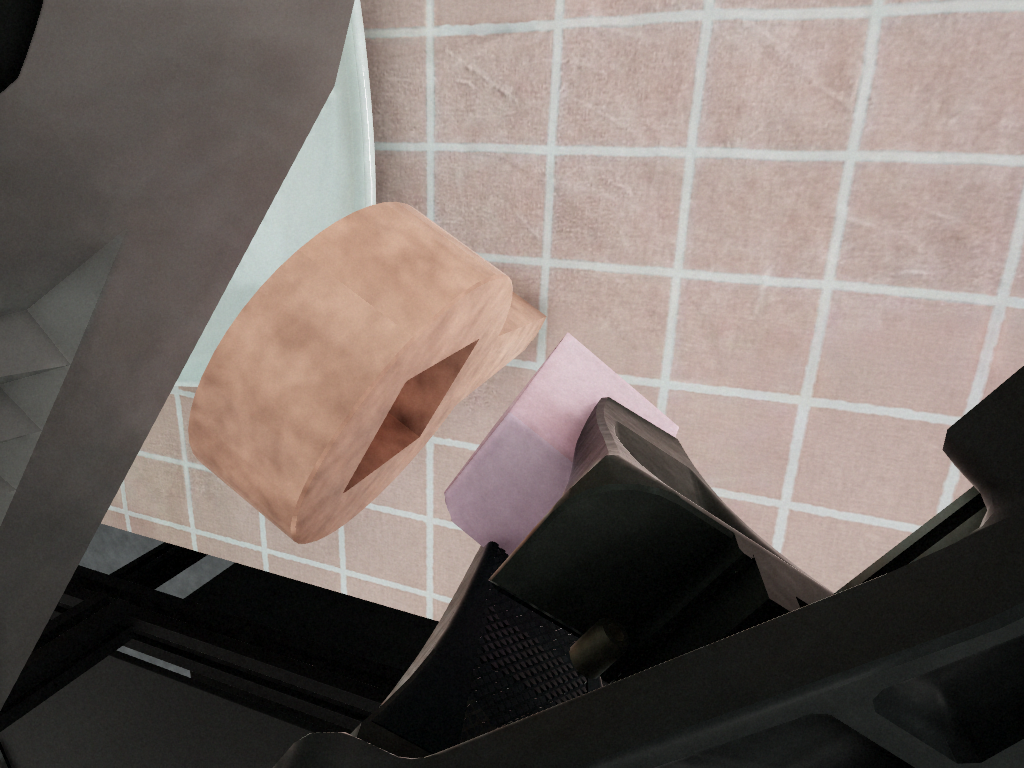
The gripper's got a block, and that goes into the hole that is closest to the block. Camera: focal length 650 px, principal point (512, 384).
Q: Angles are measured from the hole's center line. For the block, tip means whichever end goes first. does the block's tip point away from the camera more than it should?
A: no
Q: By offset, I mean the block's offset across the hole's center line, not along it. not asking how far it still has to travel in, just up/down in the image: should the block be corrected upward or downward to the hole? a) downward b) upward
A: a
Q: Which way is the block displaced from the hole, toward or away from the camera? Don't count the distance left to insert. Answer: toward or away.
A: toward
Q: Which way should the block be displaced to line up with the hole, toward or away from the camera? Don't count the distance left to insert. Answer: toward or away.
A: away
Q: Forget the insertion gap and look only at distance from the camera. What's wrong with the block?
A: Too close to the camera.
